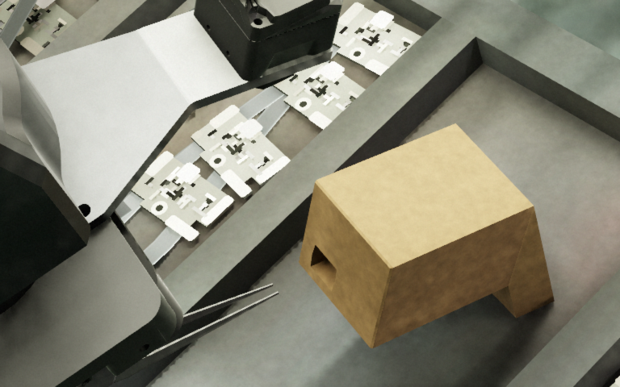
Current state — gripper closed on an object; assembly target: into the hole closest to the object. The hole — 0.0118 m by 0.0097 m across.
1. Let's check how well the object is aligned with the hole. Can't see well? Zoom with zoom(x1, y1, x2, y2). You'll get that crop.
zoom(130, 150, 360, 380)
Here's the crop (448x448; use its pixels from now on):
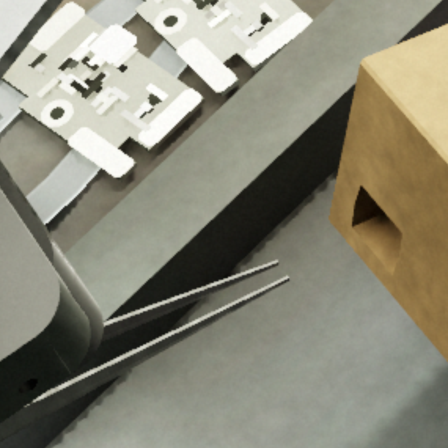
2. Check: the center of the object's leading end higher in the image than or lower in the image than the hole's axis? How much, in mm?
0 mm
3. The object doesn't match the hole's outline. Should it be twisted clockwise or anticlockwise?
anticlockwise
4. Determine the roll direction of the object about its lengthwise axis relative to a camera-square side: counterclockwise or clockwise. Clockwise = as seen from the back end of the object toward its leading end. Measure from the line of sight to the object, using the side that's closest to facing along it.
counterclockwise
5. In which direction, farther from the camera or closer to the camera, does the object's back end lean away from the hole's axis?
farther
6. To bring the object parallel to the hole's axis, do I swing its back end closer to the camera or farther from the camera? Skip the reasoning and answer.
closer
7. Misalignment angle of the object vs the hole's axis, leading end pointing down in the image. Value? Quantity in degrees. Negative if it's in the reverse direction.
-1
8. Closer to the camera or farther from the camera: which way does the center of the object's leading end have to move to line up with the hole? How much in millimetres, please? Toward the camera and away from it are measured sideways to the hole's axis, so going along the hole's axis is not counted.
0 mm
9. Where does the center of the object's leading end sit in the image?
(283, 270)
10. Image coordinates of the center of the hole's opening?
(376, 230)
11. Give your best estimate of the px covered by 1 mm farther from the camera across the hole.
3.1
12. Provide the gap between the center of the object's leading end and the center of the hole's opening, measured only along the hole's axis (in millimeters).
17 mm
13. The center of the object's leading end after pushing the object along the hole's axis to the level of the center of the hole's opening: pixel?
(376, 229)
